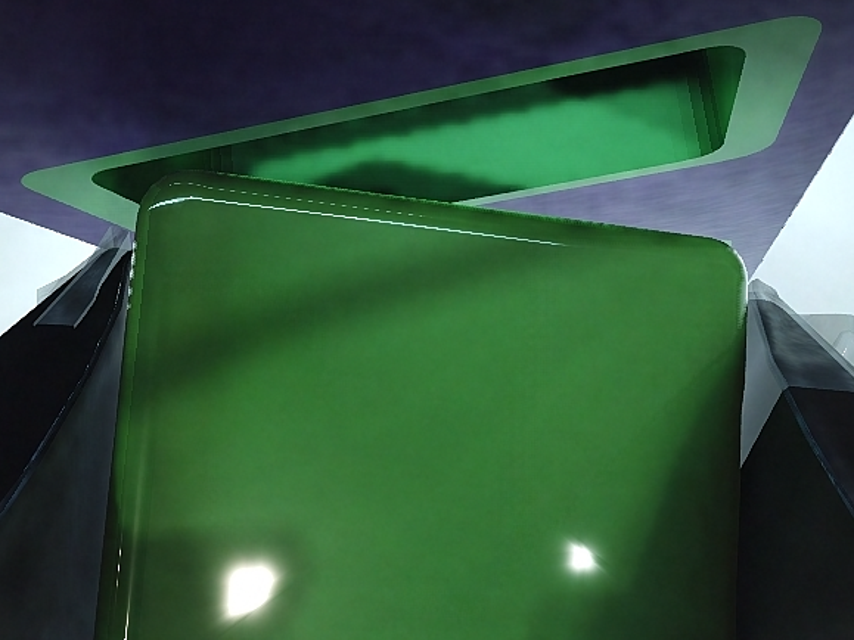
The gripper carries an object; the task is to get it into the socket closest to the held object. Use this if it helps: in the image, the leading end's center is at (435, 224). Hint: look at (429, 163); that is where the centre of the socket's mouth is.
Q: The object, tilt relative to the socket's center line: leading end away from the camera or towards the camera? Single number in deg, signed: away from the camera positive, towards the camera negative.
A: -4
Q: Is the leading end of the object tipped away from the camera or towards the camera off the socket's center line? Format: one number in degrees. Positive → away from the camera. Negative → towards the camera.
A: -4
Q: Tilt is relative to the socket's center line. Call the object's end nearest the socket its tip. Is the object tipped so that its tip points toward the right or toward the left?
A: Its tip points toward the right.
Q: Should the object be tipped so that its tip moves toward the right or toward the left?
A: Its tip should move toward the left.
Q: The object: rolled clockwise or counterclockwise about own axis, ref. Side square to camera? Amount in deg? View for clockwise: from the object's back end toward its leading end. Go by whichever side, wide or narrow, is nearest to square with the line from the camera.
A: clockwise, 18 degrees
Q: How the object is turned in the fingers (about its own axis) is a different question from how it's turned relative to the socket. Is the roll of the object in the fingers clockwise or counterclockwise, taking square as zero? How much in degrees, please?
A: clockwise, 15 degrees
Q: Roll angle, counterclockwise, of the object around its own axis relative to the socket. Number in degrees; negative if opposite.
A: -31
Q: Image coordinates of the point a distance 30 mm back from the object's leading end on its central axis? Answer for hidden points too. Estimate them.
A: (409, 623)
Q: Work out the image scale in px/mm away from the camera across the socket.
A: 4.1
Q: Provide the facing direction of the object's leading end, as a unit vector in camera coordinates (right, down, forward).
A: [0.07, -0.99, 0.11]
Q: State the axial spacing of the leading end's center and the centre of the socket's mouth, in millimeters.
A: 5 mm
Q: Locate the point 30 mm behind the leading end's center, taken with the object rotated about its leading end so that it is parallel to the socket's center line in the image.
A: (486, 627)
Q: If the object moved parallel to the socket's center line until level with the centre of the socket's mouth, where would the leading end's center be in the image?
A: (428, 166)
